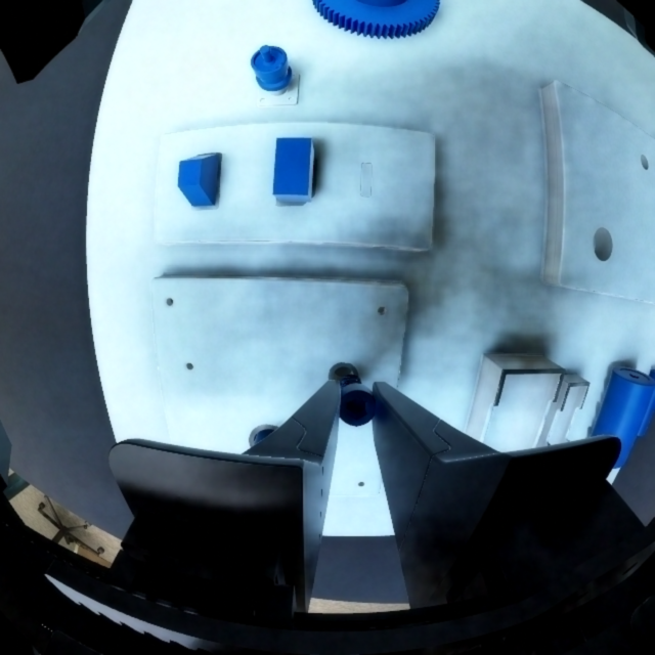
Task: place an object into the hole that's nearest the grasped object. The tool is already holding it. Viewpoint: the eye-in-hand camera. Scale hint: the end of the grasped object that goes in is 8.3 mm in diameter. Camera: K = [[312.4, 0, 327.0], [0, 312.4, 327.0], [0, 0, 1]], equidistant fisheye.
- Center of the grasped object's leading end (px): [351, 383]
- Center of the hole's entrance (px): [343, 376]
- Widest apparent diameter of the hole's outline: 21 px
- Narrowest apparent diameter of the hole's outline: 19 px
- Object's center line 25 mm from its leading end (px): [356, 405]
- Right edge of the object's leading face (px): [361, 382]
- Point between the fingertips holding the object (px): [351, 394]
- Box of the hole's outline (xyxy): [333, 366, 353, 385]
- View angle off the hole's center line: 24°
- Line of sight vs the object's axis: 18°
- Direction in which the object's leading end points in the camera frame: [0.00, -0.12, 0.99]
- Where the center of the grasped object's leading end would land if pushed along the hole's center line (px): [350, 379]
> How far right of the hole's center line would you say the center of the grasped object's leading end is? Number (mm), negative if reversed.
2.8
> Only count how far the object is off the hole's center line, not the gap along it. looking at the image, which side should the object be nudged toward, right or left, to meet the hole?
left
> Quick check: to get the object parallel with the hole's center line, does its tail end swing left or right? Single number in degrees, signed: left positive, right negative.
2
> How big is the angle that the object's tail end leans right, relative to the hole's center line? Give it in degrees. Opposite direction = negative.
2
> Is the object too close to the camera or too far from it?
Too far
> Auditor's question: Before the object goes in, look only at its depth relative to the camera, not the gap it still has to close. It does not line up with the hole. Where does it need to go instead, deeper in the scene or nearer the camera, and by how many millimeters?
Nearer the camera, 1.6 mm
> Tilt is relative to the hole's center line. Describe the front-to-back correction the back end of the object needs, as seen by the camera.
Leaning away from the camera
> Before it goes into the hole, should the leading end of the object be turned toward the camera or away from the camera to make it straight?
toward
